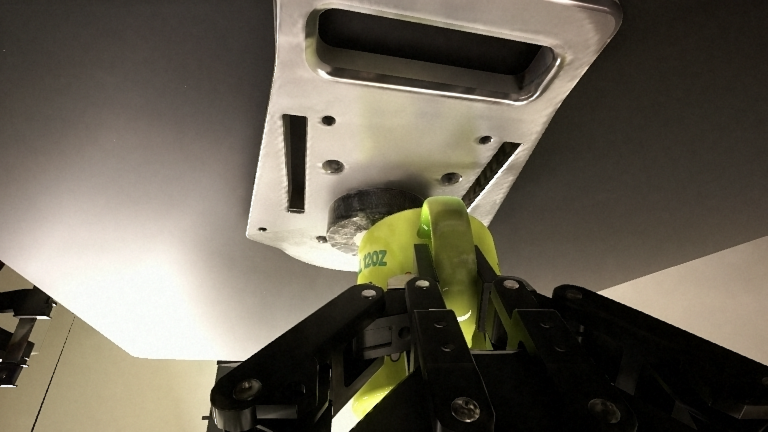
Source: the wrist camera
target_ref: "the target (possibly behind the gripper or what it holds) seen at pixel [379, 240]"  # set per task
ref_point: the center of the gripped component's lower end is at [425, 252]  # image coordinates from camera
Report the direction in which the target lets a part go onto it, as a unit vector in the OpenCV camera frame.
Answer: [-0.02, -0.88, 0.47]

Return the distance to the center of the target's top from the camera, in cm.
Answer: 25.1 cm

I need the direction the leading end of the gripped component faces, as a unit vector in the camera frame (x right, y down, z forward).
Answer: [0.00, -0.74, 0.67]

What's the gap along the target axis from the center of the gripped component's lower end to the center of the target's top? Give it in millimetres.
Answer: 11.3 mm

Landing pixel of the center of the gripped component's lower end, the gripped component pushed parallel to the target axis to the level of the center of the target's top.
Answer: [423, 236]

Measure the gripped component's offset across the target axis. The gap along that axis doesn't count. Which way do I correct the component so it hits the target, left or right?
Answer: left

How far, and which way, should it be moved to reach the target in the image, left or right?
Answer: 29.5 mm left

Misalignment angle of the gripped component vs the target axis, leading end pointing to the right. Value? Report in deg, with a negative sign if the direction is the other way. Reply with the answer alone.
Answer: 0

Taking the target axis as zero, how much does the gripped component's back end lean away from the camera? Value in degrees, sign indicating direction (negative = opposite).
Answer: -14

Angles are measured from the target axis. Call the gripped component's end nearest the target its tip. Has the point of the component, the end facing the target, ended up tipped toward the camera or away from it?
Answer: Away from it

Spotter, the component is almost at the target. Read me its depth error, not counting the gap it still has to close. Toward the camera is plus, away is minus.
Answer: +4.6 mm

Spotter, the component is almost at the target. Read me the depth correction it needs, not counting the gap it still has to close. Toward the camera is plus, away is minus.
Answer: -4.6 mm
